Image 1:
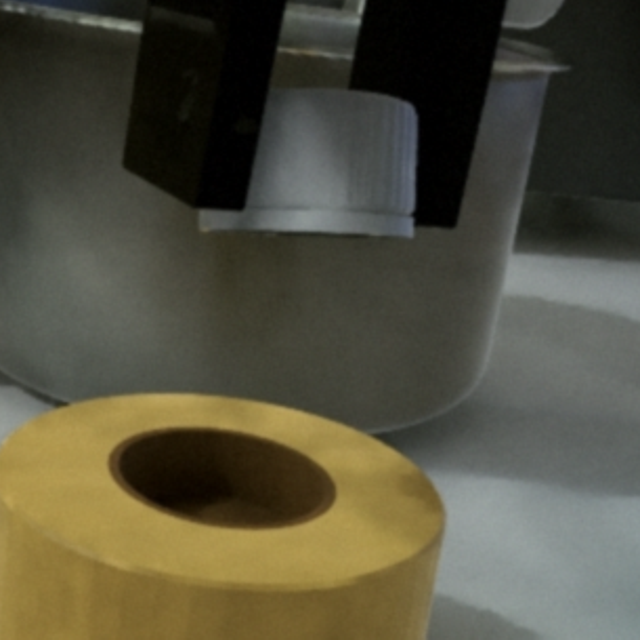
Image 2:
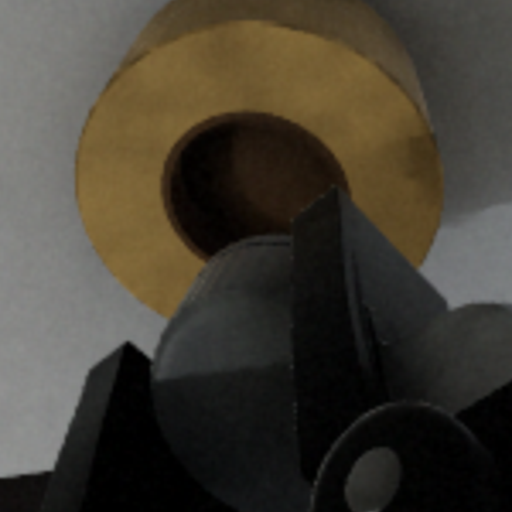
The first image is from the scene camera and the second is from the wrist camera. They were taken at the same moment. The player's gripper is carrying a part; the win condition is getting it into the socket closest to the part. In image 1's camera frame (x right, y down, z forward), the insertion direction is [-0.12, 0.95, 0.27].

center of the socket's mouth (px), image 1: (222, 473)
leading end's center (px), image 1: (304, 233)
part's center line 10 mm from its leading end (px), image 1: (307, 156)
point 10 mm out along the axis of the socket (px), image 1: (230, 405)
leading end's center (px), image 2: (289, 340)
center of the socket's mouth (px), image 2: (256, 200)
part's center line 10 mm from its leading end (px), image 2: (275, 379)
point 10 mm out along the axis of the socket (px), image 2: (251, 232)
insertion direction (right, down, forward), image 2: [0.08, -0.46, 0.88]
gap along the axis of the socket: 35.2 mm
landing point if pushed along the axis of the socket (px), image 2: (296, 203)
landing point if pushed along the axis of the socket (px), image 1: (270, 483)
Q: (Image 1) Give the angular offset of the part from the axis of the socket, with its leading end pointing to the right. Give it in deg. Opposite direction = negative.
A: 5
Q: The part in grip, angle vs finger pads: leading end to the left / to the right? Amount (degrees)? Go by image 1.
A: 1 degree right
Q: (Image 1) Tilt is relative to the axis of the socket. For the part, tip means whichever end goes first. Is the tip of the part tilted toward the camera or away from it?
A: toward
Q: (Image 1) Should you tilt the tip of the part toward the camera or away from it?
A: away
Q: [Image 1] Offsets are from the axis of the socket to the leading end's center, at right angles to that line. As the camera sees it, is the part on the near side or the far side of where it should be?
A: the near side
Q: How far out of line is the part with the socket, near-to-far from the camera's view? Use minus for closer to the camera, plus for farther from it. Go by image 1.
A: -1.2 mm
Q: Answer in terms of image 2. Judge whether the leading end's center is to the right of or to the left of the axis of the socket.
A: right
